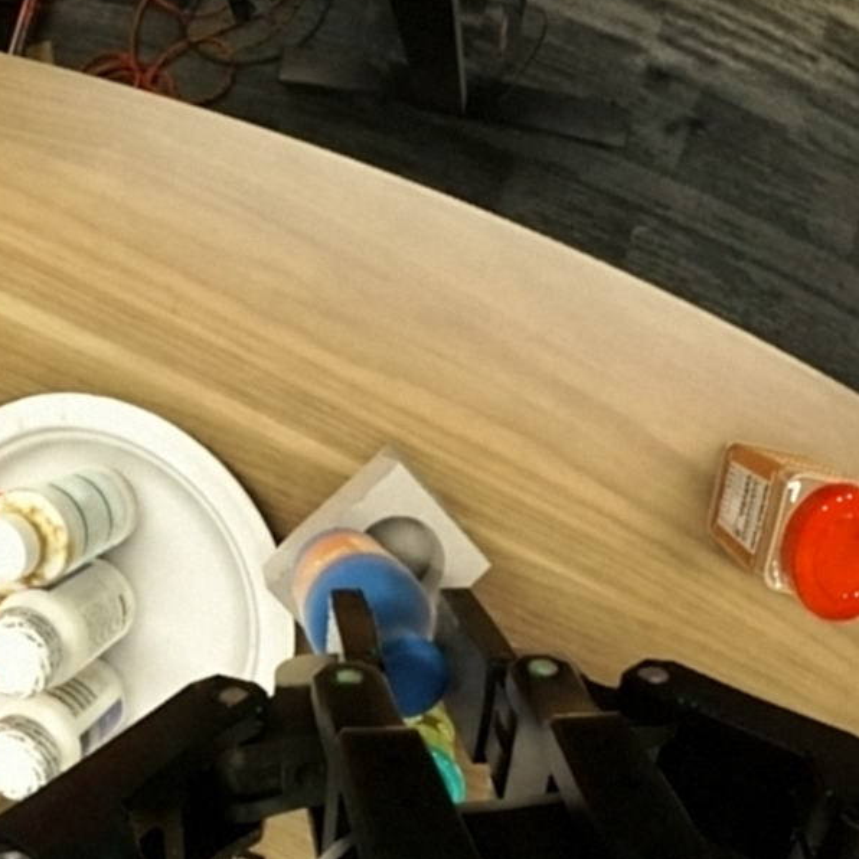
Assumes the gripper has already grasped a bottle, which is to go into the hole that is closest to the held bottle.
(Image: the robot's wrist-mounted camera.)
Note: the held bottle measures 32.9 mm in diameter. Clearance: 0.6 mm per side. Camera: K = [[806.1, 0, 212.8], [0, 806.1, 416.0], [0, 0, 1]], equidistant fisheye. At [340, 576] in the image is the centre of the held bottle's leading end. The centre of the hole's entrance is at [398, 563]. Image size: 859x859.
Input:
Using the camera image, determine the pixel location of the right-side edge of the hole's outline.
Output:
[445, 562]
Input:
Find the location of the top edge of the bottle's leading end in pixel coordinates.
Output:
[341, 526]
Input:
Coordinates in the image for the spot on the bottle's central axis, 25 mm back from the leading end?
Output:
[350, 592]
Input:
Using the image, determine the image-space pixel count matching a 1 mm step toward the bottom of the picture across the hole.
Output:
2.8
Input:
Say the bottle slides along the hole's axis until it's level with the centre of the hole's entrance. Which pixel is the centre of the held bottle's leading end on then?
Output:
[334, 567]
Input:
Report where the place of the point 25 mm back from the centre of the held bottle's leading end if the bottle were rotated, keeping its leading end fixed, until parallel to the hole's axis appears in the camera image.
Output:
[350, 593]
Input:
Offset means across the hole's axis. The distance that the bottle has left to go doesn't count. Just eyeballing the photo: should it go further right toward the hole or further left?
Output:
It should go further right.
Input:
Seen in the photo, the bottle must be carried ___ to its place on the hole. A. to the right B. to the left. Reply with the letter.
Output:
A
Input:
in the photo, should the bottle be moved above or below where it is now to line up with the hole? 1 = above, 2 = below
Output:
1
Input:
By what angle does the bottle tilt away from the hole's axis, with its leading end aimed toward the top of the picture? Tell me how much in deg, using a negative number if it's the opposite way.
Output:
-0.9
